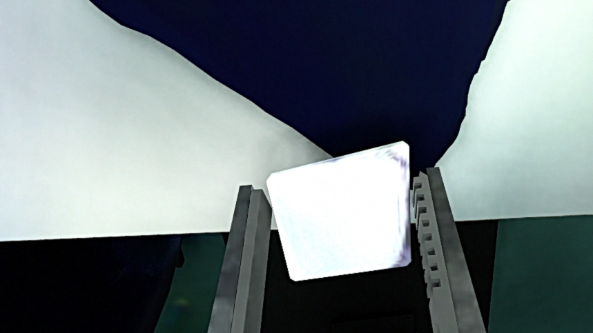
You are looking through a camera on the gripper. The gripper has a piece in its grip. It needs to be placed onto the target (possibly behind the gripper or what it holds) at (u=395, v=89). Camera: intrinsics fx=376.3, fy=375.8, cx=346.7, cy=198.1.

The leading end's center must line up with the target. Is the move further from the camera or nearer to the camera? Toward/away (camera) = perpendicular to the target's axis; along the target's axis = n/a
nearer

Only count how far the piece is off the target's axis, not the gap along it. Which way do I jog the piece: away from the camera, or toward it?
toward

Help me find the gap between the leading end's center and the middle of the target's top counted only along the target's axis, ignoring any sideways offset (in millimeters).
30.3 mm

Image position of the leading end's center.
(344, 214)

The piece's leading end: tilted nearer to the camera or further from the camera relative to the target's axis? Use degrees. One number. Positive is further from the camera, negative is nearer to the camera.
3

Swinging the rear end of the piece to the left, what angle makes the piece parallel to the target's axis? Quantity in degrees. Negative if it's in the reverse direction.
-3

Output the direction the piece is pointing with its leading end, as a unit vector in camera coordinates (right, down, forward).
[0.00, -0.44, 0.90]

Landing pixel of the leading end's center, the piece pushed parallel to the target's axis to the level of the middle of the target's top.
(340, 174)

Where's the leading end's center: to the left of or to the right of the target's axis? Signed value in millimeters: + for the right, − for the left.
-28.0

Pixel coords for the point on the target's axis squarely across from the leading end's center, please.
(413, 112)
